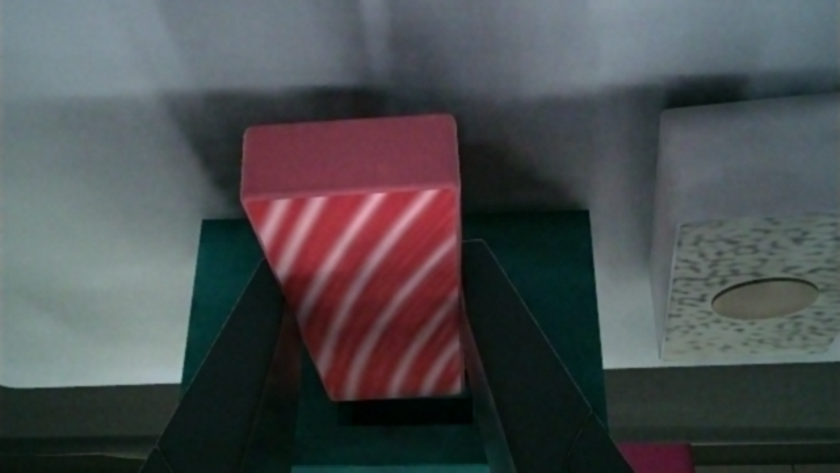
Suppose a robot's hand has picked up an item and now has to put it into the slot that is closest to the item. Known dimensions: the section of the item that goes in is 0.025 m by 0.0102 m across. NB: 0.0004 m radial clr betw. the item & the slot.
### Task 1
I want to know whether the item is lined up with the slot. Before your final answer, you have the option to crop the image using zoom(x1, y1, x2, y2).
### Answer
zoom(210, 113, 570, 473)
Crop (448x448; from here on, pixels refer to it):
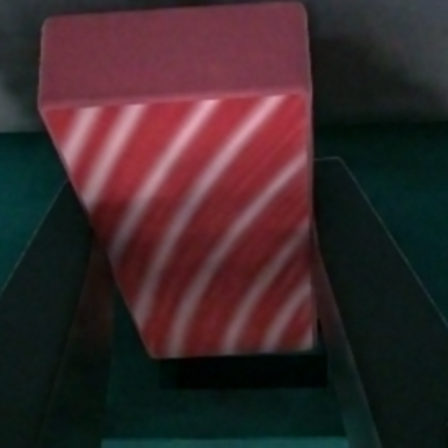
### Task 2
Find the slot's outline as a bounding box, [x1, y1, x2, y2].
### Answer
[158, 318, 328, 389]
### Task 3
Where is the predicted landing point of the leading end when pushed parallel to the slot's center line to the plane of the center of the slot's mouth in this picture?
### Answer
[235, 335]
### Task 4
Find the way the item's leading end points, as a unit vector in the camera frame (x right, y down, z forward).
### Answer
[0.05, 0.47, 0.88]
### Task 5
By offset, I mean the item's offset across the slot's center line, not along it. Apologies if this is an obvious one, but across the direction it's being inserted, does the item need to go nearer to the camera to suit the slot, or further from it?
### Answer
nearer
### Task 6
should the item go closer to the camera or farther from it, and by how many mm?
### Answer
closer to the camera, 3 mm
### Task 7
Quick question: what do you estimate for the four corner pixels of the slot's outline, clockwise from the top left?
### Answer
[161, 320], [326, 318], [328, 387], [158, 389]
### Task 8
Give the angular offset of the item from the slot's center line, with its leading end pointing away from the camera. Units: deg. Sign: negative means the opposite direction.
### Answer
-1
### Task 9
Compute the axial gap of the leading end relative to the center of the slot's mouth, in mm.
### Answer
6 mm
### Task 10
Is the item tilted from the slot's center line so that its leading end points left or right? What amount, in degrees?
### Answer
Left, 1°
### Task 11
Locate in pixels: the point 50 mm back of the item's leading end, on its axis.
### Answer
[199, 174]
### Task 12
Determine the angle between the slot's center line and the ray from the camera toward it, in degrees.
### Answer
17°
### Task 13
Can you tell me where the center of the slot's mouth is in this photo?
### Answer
[243, 353]
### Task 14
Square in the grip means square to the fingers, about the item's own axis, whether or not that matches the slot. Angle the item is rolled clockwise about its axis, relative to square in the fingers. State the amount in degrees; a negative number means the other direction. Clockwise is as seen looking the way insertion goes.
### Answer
1
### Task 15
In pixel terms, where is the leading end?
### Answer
[232, 323]
